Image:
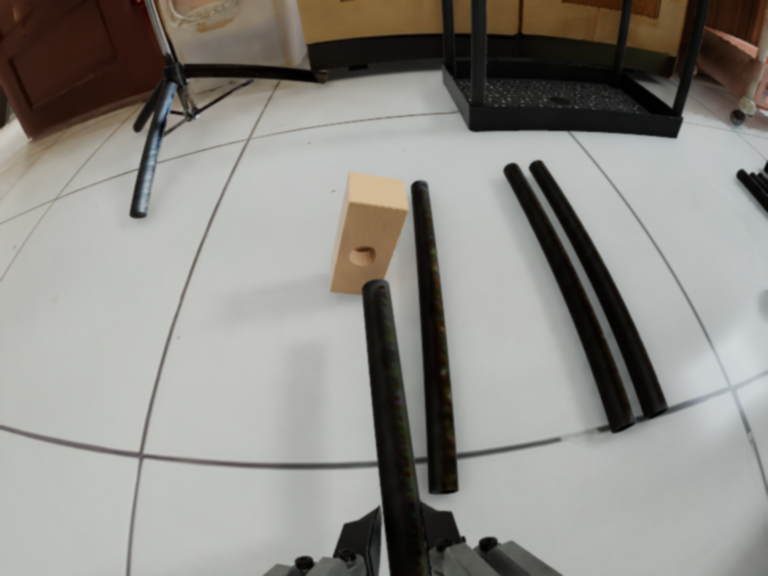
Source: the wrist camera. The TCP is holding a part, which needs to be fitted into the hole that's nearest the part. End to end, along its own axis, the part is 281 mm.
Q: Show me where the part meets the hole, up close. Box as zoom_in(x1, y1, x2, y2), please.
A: zoom_in(290, 200, 470, 380)
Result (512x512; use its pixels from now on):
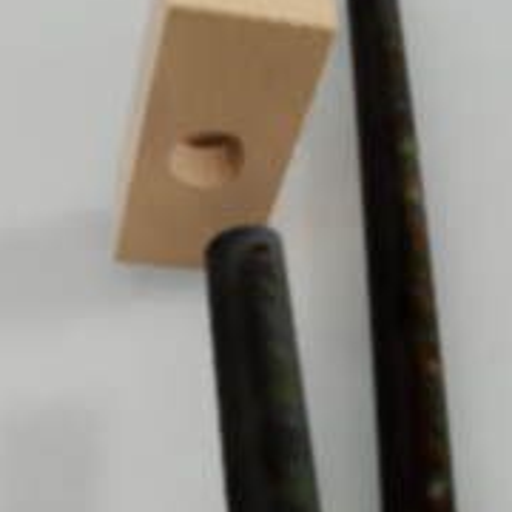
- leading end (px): (244, 250)
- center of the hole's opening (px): (207, 159)
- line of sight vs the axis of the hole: 45°
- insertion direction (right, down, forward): [-0.07, -0.76, 0.64]
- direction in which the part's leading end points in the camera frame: [-0.10, -0.75, 0.66]
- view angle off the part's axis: 49°
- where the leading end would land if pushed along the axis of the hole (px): (237, 163)

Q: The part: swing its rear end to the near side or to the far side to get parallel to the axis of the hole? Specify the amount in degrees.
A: far side, 1°

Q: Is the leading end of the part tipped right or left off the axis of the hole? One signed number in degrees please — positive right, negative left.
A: -1

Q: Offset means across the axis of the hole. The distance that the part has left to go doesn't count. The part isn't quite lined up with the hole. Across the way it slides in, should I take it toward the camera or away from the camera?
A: toward

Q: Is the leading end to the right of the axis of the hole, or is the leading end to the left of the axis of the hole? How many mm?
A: right, 7.2 mm
